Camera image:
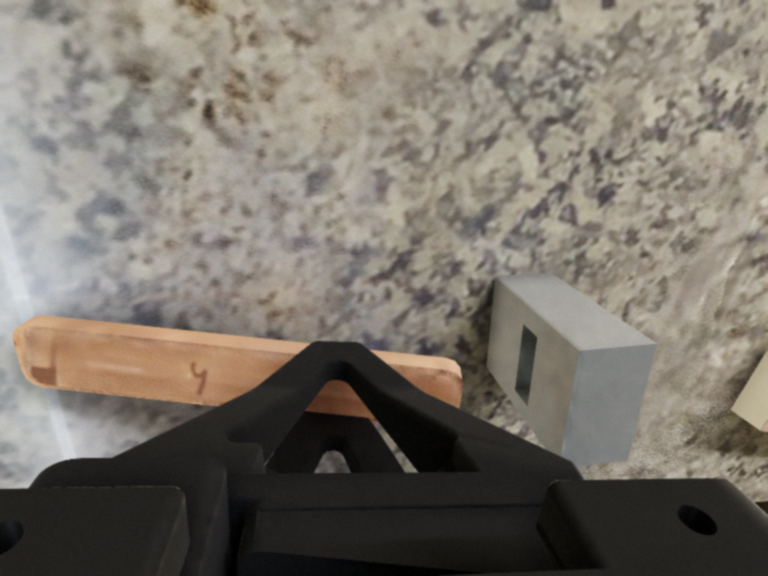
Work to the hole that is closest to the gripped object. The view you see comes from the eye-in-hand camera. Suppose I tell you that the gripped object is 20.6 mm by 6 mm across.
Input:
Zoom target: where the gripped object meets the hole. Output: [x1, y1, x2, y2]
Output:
[250, 126, 700, 576]
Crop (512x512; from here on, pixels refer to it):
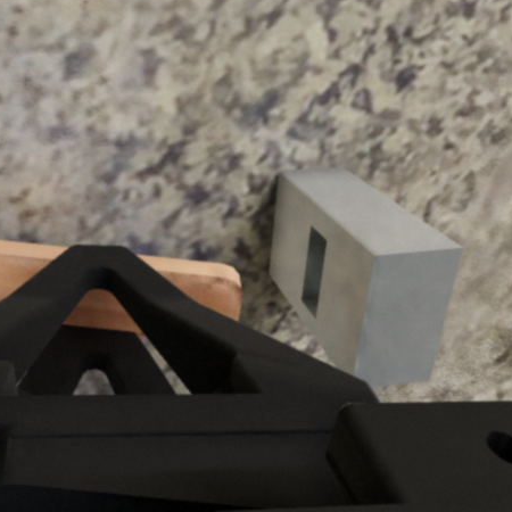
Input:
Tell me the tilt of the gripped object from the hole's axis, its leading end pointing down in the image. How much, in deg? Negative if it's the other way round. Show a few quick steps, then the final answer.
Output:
Leading end at [238, 307]
50 mm back along its center line: [38, 286]
If it were straight, that would be at [32, 329]
The difference has a component of 42.4 px up in the image
At about 4.23 px/mm, that's 42.4 / 4.23 = 10.0 mm
Its tail end leans asin(10.0 / 50) = 12° that way, so its leading end points down in the image
So: 12
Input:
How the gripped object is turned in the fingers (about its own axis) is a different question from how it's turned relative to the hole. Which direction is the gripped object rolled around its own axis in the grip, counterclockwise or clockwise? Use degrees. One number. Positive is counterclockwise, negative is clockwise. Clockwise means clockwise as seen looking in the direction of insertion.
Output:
-1
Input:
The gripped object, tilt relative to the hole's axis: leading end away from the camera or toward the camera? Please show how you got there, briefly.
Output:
If it were straight, the gripped object would be seen about 73° from end-on
It's seen about 81° from end-on
Its tail end leans 81 - 73 = 8° away from the camera, so its leading end points toward the camera
So: toward
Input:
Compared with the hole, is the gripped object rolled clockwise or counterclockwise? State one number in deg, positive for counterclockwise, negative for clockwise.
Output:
-3
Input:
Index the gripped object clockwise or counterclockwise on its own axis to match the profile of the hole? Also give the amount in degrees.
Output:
counterclockwise, 3 degrees
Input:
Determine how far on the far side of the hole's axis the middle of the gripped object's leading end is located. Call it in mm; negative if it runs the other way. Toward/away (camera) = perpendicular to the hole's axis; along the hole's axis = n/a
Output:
-2.8
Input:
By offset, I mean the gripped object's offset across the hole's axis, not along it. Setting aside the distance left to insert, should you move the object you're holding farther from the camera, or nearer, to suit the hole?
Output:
Farther
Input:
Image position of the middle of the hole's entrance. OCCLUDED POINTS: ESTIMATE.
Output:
[313, 272]
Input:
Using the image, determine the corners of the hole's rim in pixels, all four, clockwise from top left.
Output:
[311, 225], [326, 240], [315, 319], [301, 300]
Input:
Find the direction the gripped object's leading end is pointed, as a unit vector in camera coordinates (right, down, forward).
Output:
[0.99, 0.10, -0.02]
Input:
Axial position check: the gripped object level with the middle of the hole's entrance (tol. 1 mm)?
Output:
no
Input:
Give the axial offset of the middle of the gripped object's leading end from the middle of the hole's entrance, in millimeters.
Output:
22.5 mm
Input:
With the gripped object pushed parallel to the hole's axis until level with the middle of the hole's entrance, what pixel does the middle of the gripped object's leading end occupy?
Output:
[322, 298]
